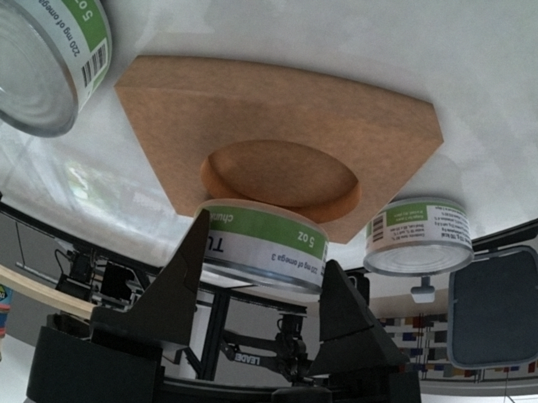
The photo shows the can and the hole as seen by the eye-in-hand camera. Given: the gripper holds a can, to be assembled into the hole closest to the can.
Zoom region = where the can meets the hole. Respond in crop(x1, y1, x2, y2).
crop(140, 40, 410, 310)
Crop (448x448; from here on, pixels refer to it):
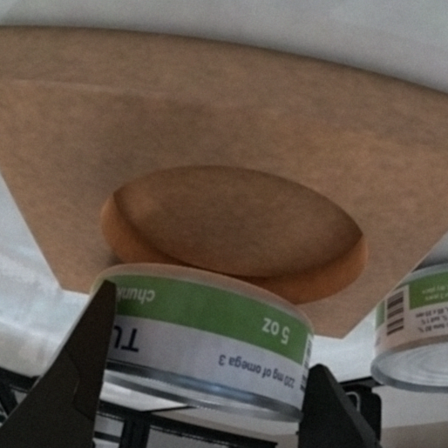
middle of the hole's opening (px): [231, 253]
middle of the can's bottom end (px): [204, 306]
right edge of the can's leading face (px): [309, 329]
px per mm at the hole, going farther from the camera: 1.5
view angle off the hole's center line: 61°
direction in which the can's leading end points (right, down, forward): [0.22, -0.91, 0.35]
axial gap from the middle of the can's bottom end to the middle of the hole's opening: 6.8 mm
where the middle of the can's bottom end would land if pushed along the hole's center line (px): [207, 289]
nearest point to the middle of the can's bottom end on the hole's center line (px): [228, 272]
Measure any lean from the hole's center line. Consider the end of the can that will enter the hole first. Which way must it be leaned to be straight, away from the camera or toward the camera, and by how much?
Away from the camera, 6°
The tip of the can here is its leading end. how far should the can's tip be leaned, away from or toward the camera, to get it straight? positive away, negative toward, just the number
+6°
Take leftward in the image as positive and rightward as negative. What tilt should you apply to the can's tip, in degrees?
3°
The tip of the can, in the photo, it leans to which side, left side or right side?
right
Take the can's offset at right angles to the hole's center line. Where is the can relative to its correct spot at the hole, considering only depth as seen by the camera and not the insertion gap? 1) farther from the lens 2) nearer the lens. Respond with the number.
1
